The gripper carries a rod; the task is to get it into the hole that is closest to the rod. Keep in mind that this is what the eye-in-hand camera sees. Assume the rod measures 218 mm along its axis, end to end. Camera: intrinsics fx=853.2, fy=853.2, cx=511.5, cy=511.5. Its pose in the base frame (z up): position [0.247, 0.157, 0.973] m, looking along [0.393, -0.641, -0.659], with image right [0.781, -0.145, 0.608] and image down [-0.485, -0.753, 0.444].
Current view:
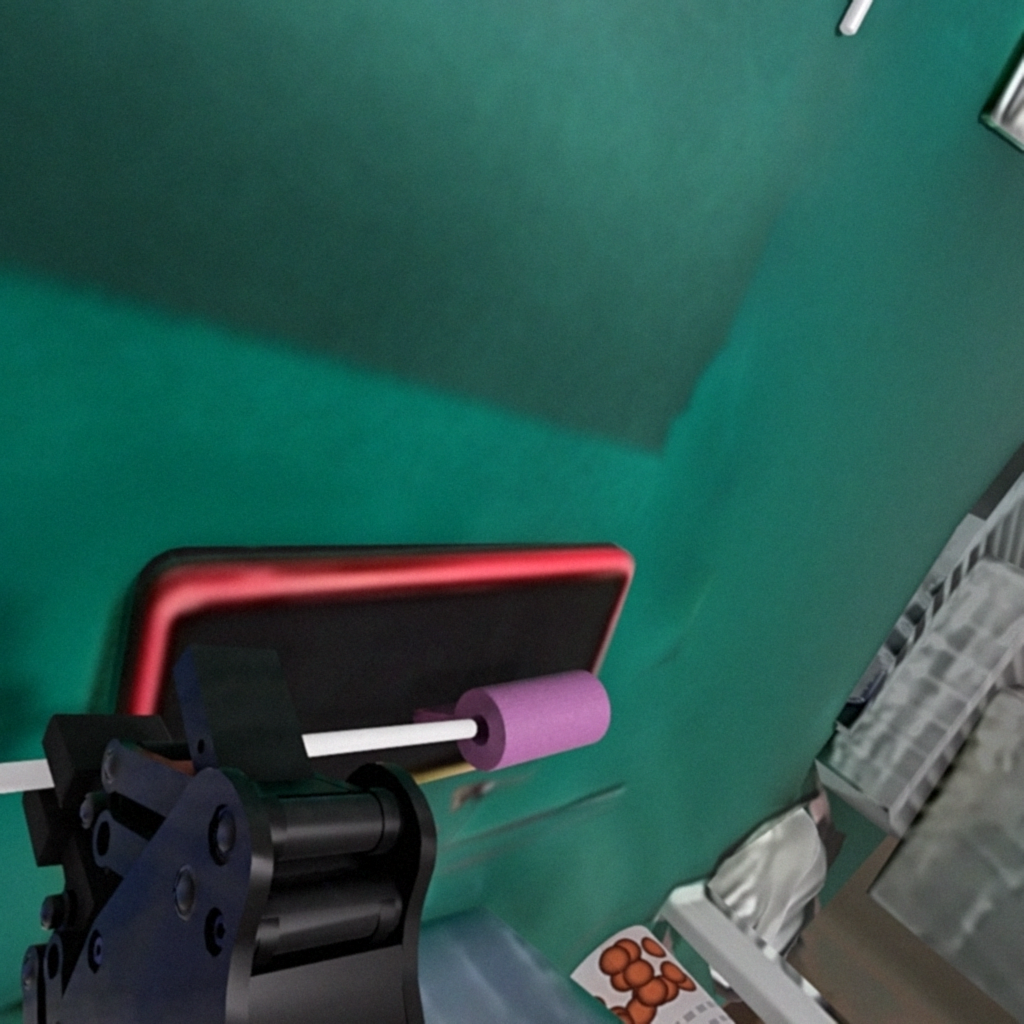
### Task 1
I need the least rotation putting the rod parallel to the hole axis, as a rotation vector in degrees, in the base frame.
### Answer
[-2, -3, 10]
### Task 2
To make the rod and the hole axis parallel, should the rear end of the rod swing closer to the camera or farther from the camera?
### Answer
Farther
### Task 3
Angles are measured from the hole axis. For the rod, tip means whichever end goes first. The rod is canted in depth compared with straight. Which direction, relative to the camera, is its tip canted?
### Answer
Away from the camera
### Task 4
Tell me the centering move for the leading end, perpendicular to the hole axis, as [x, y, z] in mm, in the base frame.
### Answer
[-0.3, -0.4, 0.8]
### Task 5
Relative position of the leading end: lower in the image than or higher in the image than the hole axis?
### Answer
Higher
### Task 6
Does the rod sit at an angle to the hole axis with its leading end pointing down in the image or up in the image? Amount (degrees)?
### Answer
Down, 4°
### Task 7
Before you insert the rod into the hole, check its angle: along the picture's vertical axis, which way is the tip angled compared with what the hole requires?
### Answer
Down
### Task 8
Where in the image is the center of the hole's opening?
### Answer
(479,730)
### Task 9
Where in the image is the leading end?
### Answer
(471,728)
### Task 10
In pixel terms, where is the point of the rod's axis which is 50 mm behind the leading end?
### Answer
(323,743)
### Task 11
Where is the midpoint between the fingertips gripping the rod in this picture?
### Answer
(86,749)
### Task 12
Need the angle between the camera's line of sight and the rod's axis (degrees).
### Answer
42°
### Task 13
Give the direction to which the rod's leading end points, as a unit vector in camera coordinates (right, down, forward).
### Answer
[0.63, 0.12, 0.77]
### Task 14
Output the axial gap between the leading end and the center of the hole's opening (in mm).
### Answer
2.2 mm
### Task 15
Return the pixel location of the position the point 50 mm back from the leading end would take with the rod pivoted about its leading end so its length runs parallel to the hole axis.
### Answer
(304,765)
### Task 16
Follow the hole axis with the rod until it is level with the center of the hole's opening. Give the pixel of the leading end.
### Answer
(477,726)
